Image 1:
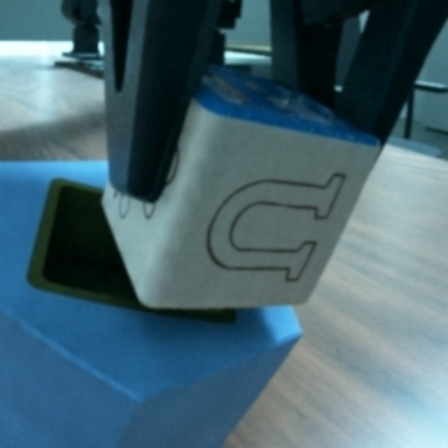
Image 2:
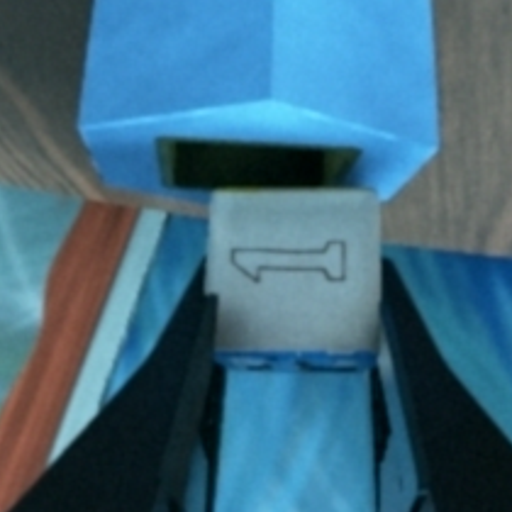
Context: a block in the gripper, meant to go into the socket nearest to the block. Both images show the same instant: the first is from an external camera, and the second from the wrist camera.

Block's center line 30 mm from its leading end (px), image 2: (296, 363)

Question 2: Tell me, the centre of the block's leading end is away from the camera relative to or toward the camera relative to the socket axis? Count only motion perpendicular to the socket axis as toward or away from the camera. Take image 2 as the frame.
Away
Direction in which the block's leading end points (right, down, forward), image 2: [0.04, -0.90, 0.43]

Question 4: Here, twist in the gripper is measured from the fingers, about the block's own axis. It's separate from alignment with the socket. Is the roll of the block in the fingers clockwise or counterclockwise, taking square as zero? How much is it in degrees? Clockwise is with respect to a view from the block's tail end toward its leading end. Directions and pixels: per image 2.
Counterclockwise, 5°
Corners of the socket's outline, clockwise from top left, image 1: (61, 183), (199, 216), (224, 314), (40, 280)
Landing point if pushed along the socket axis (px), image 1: (188, 278)

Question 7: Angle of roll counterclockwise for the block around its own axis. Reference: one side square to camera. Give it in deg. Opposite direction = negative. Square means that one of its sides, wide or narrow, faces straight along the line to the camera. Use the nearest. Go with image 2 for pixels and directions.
5
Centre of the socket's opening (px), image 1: (133, 244)
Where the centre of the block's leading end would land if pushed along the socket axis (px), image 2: (301, 183)
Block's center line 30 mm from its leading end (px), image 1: (258, 94)

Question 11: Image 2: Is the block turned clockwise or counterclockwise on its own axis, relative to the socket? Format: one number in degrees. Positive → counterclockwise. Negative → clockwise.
12
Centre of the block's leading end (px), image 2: (300, 211)
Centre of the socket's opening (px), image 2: (253, 170)
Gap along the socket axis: 5.8 mm
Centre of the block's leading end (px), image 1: (198, 254)

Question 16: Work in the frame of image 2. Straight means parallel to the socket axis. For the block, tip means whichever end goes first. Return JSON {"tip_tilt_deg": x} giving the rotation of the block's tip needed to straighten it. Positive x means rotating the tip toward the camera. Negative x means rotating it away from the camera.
{"tip_tilt_deg": 4}

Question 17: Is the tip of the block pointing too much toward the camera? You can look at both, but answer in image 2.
No
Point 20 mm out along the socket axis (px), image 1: (165, 153)
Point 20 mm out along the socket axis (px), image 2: (249, 275)
